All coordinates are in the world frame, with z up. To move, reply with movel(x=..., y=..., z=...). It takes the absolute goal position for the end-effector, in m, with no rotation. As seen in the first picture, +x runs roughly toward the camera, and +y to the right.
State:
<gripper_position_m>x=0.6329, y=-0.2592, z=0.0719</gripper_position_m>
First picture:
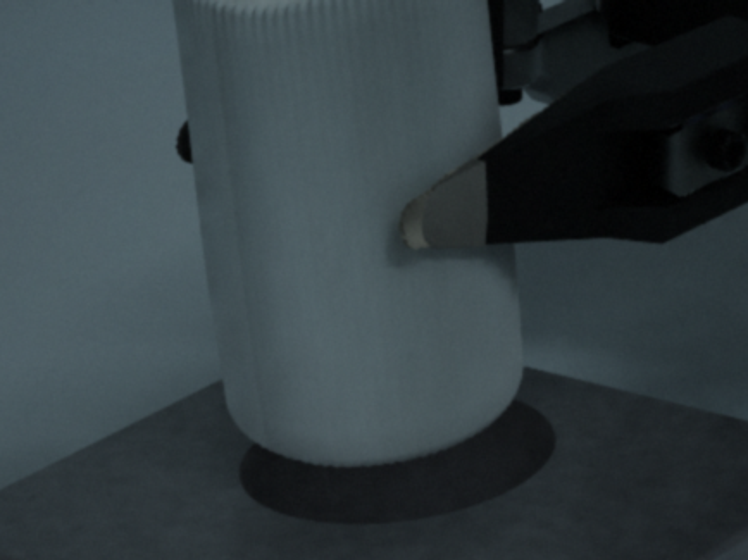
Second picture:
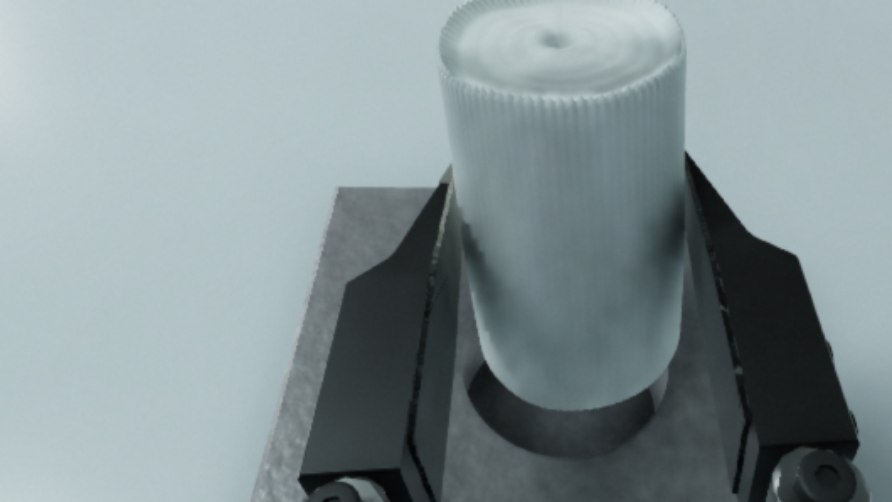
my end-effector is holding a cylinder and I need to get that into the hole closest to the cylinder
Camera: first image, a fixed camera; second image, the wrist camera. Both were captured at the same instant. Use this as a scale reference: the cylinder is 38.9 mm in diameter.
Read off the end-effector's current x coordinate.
0.6329
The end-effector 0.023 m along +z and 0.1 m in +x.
movel(x=0.7329, y=-0.2592, z=0.0949)
